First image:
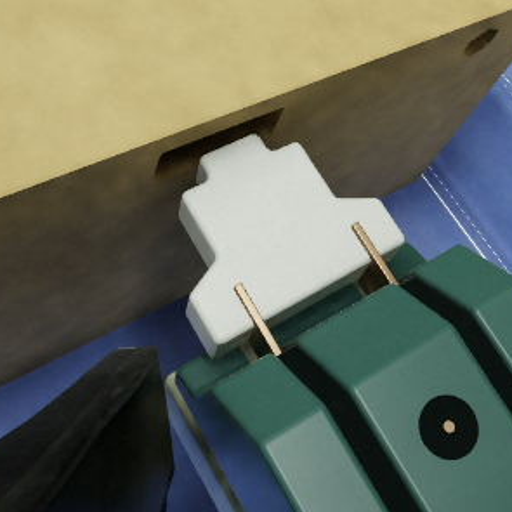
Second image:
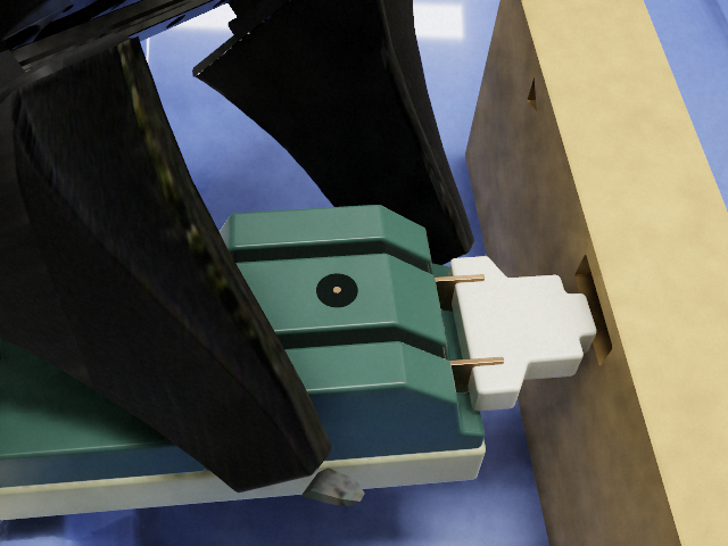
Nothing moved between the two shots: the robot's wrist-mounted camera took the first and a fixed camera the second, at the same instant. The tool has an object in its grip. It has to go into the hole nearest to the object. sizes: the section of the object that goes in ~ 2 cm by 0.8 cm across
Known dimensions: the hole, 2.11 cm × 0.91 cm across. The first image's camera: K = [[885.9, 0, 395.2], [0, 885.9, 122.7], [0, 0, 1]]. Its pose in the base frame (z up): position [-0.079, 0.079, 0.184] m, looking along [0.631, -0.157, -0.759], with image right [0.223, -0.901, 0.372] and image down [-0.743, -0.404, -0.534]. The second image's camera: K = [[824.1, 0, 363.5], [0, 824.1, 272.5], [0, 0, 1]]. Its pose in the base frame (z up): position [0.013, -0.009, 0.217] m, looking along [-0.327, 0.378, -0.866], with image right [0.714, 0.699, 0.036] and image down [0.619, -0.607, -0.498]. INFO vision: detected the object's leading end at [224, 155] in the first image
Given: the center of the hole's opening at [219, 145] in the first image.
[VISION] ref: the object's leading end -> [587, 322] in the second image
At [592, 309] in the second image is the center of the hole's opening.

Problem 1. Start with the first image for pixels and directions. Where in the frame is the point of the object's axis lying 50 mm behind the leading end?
[405, 448]

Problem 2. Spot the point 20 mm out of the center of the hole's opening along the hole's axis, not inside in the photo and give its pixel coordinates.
[289, 255]

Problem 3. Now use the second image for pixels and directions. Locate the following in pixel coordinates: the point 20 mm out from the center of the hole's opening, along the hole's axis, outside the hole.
[494, 318]

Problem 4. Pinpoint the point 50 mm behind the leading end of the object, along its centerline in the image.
[341, 340]

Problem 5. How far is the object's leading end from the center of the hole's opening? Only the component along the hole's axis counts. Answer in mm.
0.6 mm

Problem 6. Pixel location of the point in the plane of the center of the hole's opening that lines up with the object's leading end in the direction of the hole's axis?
[590, 322]

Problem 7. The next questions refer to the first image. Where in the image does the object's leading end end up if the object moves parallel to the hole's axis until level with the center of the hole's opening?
[222, 152]

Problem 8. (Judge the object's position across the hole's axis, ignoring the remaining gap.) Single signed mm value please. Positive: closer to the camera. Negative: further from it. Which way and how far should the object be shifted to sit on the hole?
3.3

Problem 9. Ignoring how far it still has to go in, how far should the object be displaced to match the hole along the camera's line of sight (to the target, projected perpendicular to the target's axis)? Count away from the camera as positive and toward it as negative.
-3.3 mm

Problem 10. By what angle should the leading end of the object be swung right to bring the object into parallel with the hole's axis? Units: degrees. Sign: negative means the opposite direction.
-0.8

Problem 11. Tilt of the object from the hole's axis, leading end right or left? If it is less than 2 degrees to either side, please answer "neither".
neither

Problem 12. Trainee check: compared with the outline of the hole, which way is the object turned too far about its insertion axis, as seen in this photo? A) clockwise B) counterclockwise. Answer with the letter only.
B

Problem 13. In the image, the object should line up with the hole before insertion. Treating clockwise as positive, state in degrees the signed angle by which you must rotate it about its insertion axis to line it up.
+7.1°

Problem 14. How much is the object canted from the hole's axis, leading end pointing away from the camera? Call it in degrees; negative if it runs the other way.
0.5
